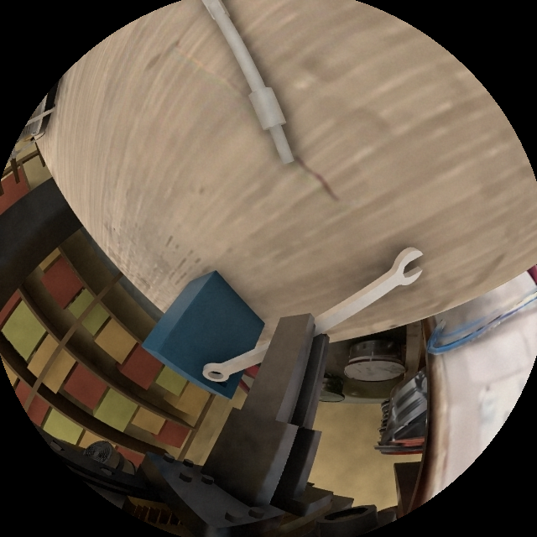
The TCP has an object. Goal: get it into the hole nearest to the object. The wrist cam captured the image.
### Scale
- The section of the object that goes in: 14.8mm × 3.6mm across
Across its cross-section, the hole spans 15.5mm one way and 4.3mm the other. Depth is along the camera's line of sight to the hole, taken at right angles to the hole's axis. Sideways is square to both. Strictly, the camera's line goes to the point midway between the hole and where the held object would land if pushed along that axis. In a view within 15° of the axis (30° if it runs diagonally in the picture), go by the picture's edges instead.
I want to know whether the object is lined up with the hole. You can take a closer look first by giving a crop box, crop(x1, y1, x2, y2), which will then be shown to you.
crop(160, 310, 310, 460)
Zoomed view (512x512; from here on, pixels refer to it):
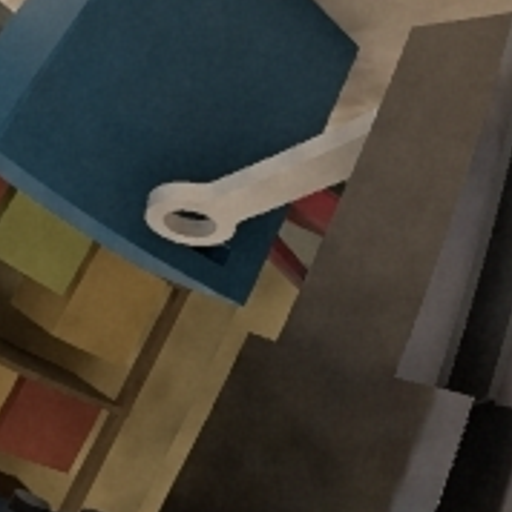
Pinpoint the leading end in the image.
(161, 226)
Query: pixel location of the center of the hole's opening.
(199, 240)
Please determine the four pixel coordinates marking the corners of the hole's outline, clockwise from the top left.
(174, 211), (232, 248), (223, 267), (164, 231)
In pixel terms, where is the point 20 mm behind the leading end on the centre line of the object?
(246, 193)
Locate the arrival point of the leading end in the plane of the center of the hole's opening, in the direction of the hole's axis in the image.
(149, 222)
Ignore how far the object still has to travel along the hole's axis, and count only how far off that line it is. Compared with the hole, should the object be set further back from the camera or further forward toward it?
Further back
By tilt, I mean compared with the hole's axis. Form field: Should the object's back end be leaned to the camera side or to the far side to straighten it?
The back end should be leaned 5° to the camera side.
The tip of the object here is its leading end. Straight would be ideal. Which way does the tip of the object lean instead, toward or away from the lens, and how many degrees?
Toward the lens, 5°
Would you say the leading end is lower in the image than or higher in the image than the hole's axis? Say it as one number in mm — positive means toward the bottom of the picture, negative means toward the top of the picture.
-0.6
